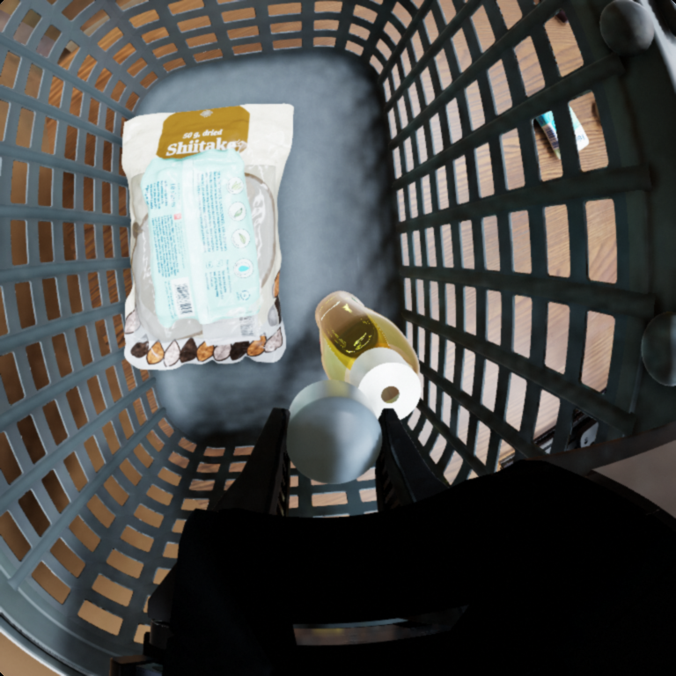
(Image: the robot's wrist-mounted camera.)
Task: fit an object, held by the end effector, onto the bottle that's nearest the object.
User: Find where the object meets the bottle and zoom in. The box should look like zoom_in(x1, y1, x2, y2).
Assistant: zoom_in(190, 310, 450, 570)
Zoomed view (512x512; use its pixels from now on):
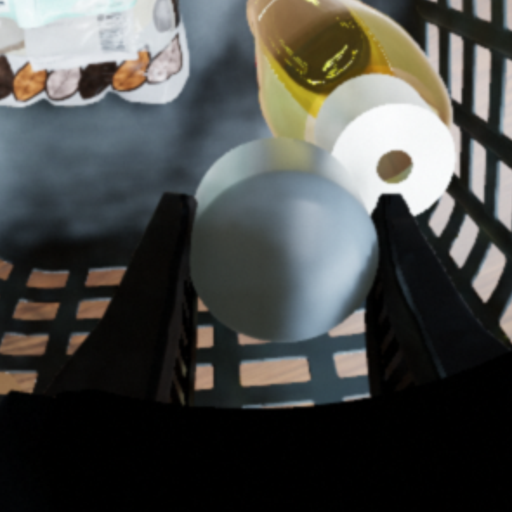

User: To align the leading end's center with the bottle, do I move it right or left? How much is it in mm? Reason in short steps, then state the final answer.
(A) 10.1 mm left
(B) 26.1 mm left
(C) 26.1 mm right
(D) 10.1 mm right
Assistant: Leading end at (277, 217), bottle at (394, 167)
Gap along the axis ≈ 7.0 mm
Pushed straight on, it lands at (275, 202)
Its miss has a component of 124.4 px left
Scale that way ≈ 4.76 px/mm
Offset = 124.4 / 4.76 = 26.1 mm
So: C

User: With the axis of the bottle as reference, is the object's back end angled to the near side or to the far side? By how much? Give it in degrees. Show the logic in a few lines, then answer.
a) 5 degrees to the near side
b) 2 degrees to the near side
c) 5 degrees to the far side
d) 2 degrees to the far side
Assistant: Leading end at (277, 217)
20 mm back along its center line: (284, 261)
If it were straight, that would be at (285, 270)
The difference has a component of 8.1 px to the near side
At about 4.88 px/mm, that's 8.1 / 4.88 = 1.7 mm
Its back end leans asin(1.7 / 20) = 5° that way, so its leading end points to the far side
So: a

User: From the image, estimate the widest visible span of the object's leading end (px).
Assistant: 169 px

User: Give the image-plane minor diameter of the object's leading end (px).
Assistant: 153 px
